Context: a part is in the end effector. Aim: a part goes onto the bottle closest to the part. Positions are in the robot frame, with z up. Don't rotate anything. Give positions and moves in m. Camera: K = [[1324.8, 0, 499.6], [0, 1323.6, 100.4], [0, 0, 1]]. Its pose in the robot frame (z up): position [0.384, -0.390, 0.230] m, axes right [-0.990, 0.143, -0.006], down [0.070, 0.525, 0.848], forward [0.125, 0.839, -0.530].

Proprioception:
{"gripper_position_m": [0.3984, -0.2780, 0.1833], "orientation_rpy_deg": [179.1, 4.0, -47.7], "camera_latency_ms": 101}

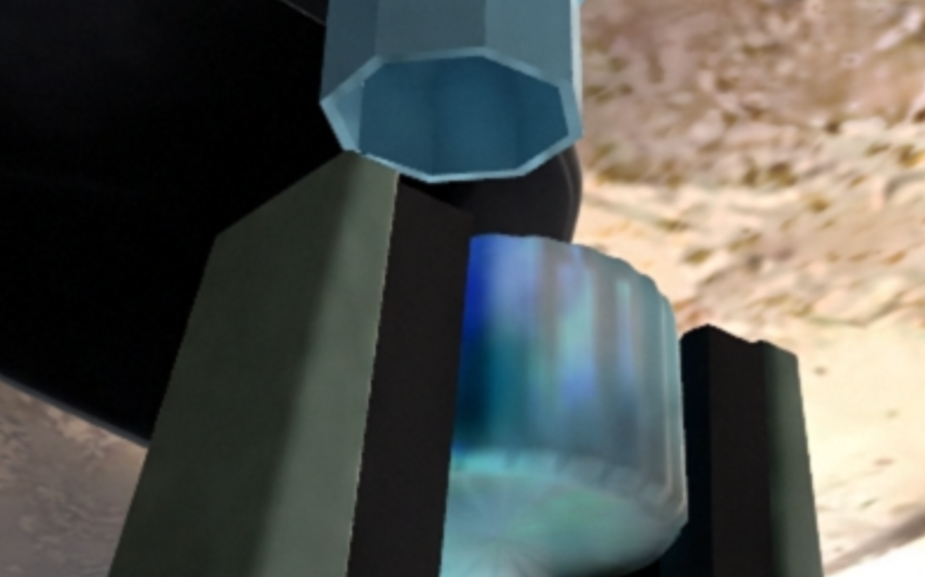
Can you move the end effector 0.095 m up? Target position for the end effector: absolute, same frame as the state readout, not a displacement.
[0.3984, -0.2780, 0.2783]
